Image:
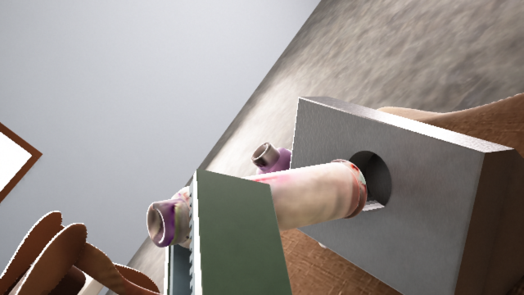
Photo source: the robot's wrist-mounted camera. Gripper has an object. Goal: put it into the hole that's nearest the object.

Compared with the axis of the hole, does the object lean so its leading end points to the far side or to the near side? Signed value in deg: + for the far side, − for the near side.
1
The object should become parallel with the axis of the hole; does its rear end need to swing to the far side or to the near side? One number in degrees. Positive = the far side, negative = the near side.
1
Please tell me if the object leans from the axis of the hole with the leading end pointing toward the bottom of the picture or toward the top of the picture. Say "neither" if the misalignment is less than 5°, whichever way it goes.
neither
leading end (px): (344, 188)
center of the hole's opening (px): (366, 181)
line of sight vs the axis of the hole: 44°
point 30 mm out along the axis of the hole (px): (311, 189)
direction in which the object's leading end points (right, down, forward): [0.80, -0.07, 0.60]
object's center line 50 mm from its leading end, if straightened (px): (237, 204)
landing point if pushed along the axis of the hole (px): (369, 184)
